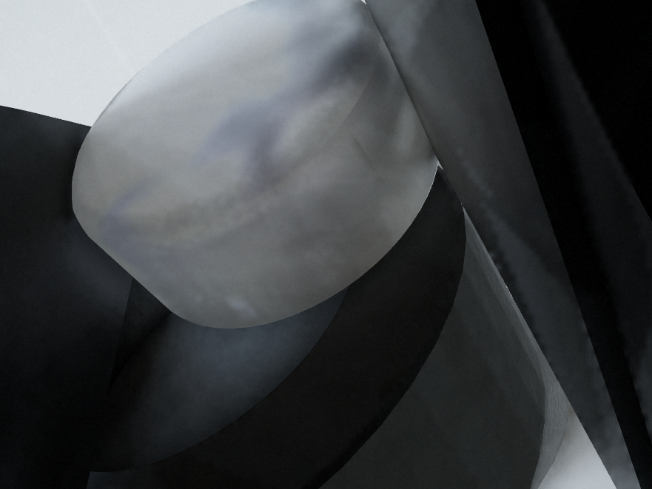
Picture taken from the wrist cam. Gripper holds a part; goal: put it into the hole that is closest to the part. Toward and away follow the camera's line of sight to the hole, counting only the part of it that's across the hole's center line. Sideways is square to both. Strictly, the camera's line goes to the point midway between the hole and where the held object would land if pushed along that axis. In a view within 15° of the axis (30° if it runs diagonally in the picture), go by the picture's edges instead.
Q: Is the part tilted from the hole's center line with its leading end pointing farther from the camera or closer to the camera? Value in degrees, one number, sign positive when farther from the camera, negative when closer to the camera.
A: 10
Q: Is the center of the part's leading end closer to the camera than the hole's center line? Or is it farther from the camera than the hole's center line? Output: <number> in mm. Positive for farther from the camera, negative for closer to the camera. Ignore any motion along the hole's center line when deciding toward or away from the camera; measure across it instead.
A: 0.4
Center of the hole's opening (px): (191, 312)
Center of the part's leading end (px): (285, 193)
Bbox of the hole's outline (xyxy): [40, 193, 356, 471]
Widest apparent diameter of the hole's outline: 377 px
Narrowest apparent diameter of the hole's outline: 184 px
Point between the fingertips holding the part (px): (238, 102)
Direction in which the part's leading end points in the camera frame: [0.48, 0.64, 0.60]
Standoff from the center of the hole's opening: 5.6 mm
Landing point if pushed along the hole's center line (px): (306, 225)
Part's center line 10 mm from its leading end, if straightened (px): (245, 132)
